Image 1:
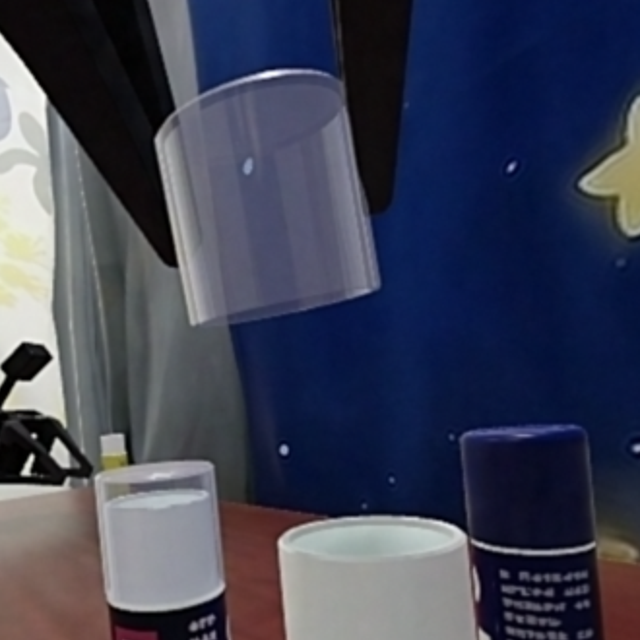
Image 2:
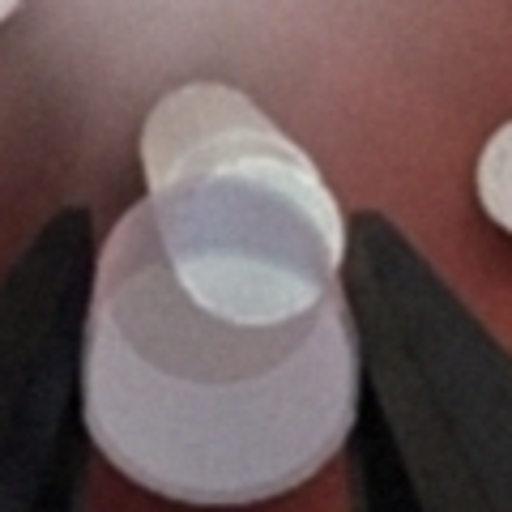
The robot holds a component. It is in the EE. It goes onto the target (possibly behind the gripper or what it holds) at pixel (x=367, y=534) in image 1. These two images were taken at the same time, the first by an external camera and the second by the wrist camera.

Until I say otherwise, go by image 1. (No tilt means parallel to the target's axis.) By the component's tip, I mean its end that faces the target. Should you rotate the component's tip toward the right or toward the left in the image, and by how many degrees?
Toward the left, 5°

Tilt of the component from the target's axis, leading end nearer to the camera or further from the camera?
further

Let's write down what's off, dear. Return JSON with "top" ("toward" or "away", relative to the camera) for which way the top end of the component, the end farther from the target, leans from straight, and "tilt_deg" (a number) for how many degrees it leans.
{"top": "toward", "tilt_deg": 5}

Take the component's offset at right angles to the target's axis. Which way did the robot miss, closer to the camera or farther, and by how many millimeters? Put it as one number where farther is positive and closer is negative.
+3 mm

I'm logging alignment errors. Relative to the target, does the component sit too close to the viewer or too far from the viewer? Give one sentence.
It sits too far from the viewer.
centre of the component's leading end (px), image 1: [283, 308]
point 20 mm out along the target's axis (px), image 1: [353, 376]
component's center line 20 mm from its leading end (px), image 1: [255, 157]
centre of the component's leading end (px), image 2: [216, 287]
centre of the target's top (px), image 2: [258, 242]
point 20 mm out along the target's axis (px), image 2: [279, 281]
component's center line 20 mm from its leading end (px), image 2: [219, 363]
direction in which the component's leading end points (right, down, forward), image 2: [0.02, -0.10, 1.00]
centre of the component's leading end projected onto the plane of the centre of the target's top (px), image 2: [195, 227]
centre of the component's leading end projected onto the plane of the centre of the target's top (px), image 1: [304, 532]

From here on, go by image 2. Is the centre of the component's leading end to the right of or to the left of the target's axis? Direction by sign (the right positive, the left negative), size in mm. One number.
-8

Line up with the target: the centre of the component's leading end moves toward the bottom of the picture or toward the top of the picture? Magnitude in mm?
down, 2 mm

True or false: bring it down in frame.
True

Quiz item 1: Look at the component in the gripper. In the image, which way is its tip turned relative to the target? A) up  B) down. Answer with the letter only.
A

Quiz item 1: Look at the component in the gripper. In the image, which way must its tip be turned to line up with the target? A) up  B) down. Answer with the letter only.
B

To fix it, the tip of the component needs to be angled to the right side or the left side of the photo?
It needs to be angled to the left side.
